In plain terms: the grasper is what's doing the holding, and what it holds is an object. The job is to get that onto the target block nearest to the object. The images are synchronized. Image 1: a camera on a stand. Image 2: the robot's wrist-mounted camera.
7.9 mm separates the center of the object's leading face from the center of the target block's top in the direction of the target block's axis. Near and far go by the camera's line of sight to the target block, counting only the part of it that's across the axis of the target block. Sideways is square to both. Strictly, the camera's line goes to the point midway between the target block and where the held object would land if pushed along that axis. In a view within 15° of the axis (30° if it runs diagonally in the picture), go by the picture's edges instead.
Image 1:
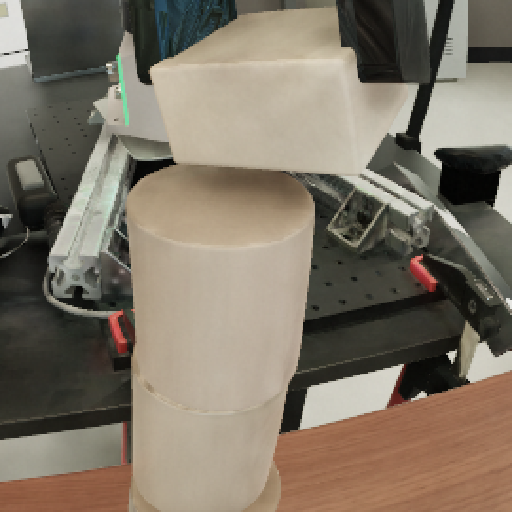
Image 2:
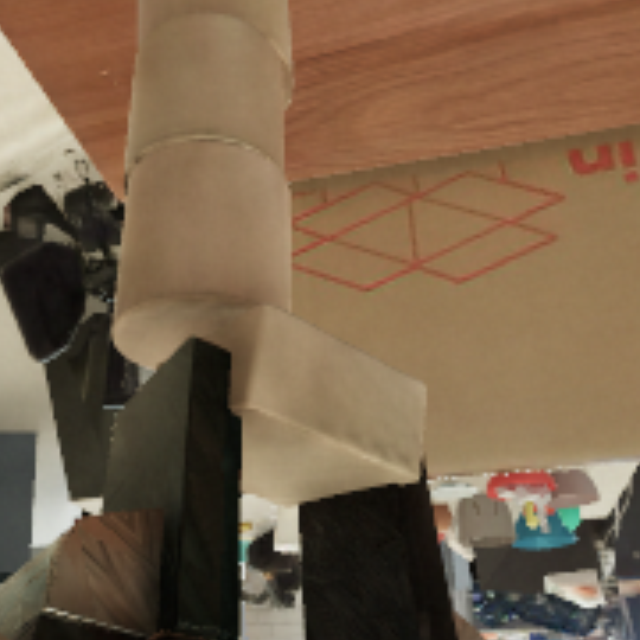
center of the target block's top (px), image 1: [220, 195]
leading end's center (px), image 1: [299, 128]
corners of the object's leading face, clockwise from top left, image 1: [172, 165], [255, 95], [410, 97], [361, 180]
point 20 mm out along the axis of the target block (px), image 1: [214, 61]
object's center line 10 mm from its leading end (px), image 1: [286, 64]
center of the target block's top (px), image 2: [202, 344]
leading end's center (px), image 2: [287, 372]
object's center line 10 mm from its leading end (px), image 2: [276, 434]
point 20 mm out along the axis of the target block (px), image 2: [198, 463]
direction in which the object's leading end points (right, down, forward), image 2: [0.16, -0.87, 0.46]
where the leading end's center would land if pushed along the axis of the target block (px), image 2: [286, 326]
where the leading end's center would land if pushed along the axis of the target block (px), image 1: [297, 177]
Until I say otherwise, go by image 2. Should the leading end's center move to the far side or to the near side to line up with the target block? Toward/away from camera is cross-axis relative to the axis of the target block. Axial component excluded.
far side
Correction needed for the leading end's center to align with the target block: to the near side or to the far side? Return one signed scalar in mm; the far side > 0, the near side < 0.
6.2
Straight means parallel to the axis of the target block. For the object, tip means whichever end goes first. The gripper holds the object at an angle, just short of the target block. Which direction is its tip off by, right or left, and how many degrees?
Right, 10 degrees
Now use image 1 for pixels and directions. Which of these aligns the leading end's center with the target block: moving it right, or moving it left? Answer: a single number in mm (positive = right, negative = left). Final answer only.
-12.1
